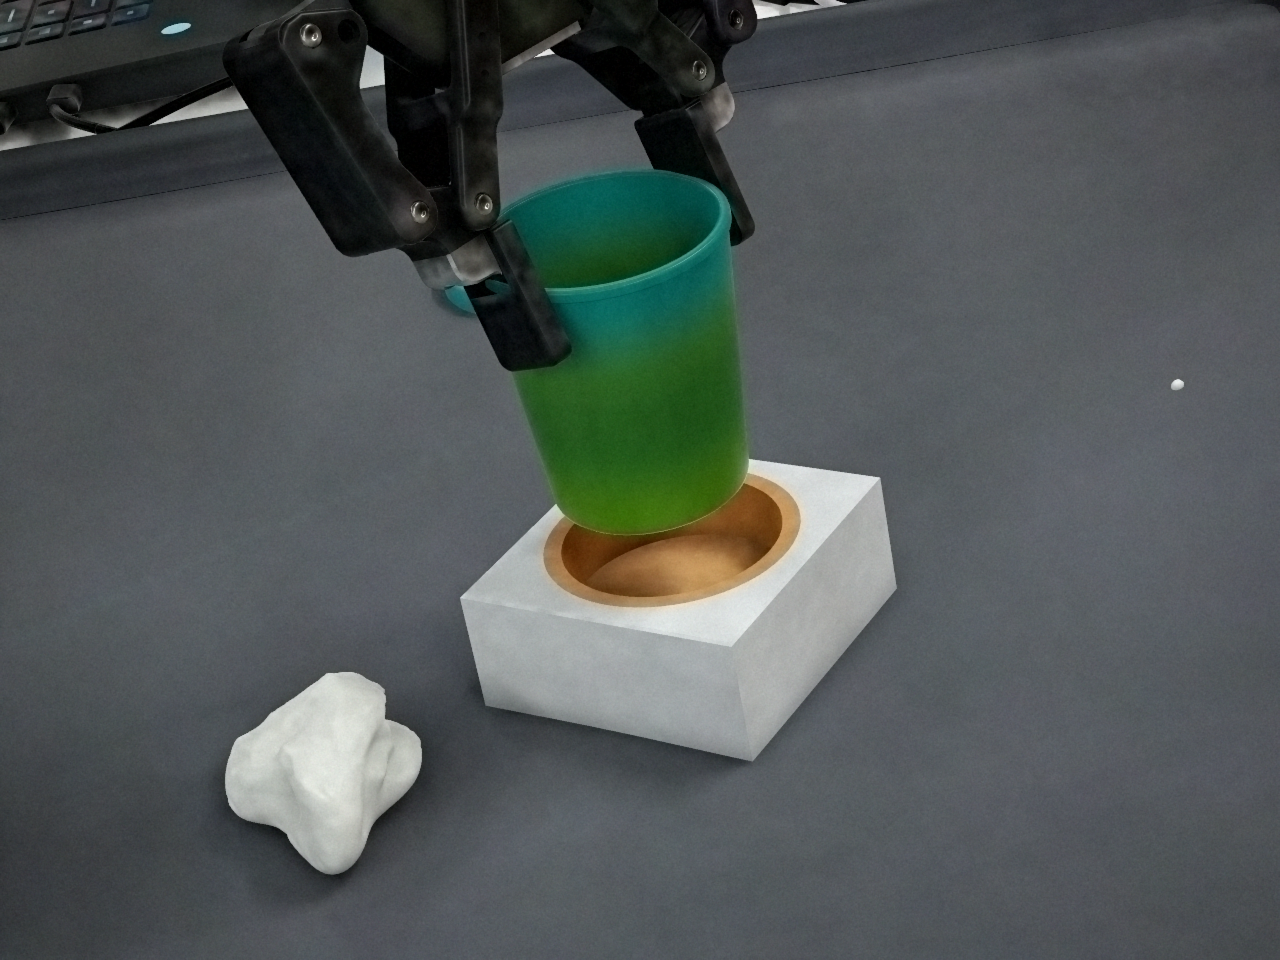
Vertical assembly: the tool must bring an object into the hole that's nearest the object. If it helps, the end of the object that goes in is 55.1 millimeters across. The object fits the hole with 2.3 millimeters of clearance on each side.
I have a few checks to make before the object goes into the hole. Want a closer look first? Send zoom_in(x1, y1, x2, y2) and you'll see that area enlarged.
zoom_in(360, 100, 1040, 780)
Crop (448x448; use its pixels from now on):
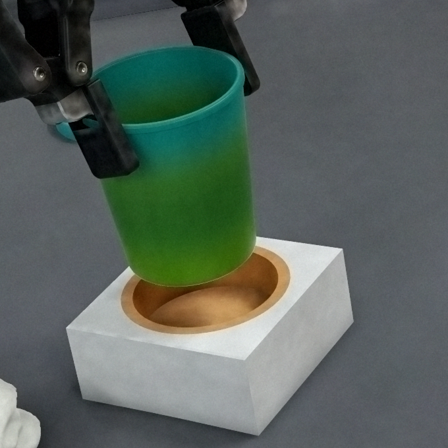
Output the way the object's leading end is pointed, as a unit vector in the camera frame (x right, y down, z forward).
[0.18, 0.84, 0.51]
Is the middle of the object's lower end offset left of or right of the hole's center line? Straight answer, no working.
Left
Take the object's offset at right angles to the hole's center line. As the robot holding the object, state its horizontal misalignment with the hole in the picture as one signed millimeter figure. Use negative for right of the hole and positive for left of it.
+2.3 mm
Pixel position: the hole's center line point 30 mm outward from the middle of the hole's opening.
(192, 222)
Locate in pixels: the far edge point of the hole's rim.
(198, 251)
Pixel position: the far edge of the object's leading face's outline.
(186, 222)
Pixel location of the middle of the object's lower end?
(192, 253)
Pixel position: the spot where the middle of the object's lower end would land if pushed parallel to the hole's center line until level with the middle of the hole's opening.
(199, 286)
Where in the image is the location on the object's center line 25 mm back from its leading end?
(181, 200)
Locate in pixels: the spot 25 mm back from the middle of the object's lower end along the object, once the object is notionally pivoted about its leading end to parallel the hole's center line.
(182, 199)
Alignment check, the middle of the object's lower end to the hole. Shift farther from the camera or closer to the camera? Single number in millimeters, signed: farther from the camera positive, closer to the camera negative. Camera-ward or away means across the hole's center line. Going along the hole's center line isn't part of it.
-0.8
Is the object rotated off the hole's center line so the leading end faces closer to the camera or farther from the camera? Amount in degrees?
1.3 degrees farther
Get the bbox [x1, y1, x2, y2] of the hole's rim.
[132, 248, 278, 327]
